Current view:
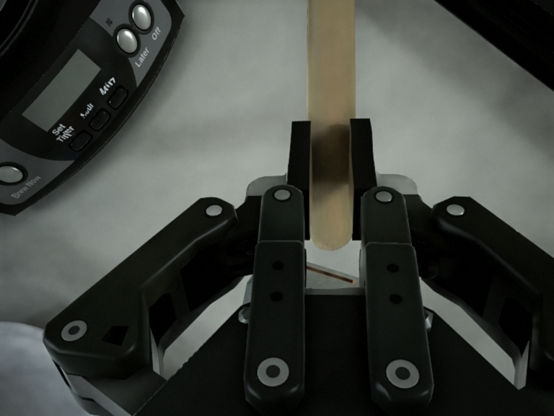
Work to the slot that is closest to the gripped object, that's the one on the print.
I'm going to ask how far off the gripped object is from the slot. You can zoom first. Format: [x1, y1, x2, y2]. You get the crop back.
[190, 100, 440, 350]
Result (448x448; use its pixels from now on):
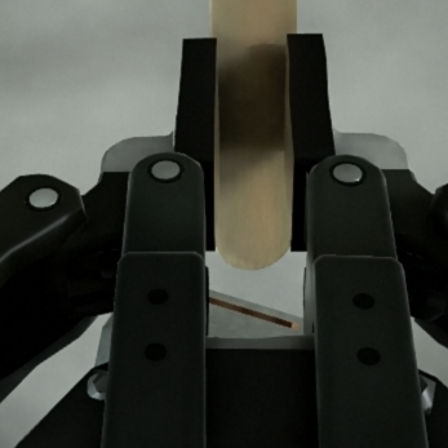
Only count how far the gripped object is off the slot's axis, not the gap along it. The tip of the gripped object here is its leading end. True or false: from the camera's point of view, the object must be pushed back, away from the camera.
False
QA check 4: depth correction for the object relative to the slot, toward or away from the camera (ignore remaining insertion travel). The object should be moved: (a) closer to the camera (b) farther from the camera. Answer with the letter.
a
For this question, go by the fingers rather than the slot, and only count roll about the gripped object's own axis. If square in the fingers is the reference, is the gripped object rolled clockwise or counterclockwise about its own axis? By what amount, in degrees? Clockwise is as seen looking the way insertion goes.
Counterclockwise, 13°
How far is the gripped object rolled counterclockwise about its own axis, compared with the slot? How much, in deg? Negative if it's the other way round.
+24
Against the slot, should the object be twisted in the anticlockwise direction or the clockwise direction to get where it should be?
clockwise
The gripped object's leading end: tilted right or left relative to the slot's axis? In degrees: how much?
Right, 13°
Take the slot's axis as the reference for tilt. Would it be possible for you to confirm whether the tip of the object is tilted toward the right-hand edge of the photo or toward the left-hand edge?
It is tilted toward the right-hand edge.
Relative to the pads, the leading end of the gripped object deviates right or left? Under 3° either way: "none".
none
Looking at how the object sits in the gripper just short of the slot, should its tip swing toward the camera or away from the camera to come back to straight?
Its tip should swing 6° toward the camera.
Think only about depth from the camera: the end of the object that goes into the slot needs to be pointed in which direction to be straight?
Toward the camera
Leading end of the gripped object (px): (254,268)
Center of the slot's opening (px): (248,312)
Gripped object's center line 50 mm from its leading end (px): (253,46)
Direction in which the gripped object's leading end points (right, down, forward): [0.04, 0.90, 0.44]
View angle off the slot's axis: 62°
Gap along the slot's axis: 4.8 mm
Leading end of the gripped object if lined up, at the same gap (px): (254,292)
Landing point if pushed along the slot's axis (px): (248,287)
